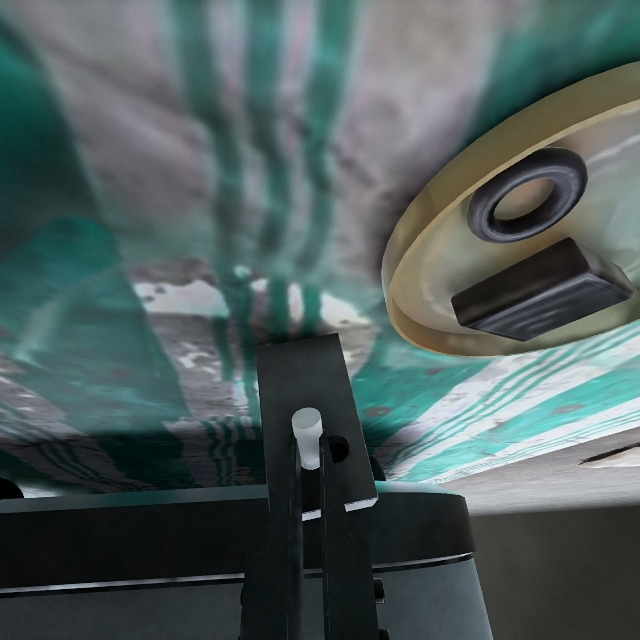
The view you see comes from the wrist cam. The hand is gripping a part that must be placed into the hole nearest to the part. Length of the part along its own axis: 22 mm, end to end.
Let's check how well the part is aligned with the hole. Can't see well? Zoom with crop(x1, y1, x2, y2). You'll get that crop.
crop(260, 400, 380, 520)
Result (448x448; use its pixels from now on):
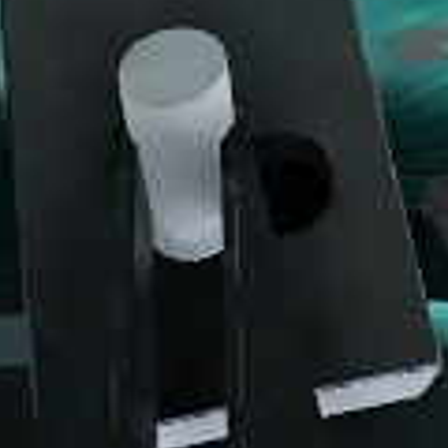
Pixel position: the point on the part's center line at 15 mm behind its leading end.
(171, 118)
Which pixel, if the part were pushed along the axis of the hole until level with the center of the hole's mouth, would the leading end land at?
(201, 231)
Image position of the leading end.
(196, 221)
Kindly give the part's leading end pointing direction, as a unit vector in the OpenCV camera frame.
[0.14, 0.83, 0.54]
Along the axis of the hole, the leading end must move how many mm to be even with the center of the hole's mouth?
Unclear from nearly end-on: about 0 to 14 mm. A look from the side would settle it.
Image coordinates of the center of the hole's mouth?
(276, 181)
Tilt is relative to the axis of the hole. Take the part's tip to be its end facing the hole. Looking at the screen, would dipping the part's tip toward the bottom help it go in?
No
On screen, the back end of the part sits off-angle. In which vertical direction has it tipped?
Up
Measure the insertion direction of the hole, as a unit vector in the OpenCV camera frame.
[0.07, 0.54, 0.84]
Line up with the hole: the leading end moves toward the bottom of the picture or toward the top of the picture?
up
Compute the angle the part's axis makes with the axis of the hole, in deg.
25
